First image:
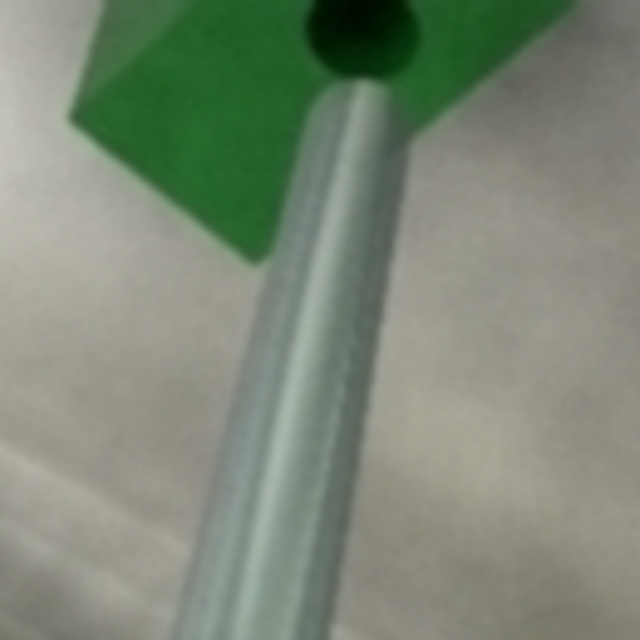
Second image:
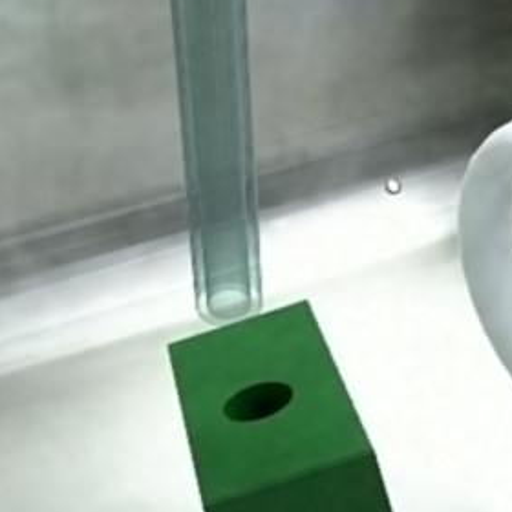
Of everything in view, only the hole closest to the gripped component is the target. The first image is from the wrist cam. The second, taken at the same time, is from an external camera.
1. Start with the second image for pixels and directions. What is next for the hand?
Swing the gripped component's tail end 10.5 degrees to the left and 17.8 degrees further from the camera, pivoting on its leading end. Shift the gripped component 4 mm further from the camera. Then push it straight in.
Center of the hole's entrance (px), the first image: (363, 33)
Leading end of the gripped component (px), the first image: (358, 132)
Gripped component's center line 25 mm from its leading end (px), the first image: (338, 225)
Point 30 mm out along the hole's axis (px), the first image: (316, 235)
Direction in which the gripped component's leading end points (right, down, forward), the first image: [0.12, -0.54, 0.83]
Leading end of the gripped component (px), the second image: (229, 305)
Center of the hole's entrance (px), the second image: (257, 401)
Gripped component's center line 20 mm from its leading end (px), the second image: (222, 197)
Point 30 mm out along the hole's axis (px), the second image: (202, 229)
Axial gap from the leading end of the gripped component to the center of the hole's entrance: 19 mm
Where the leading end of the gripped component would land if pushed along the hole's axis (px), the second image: (263, 411)
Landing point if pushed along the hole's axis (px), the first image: (386, 8)
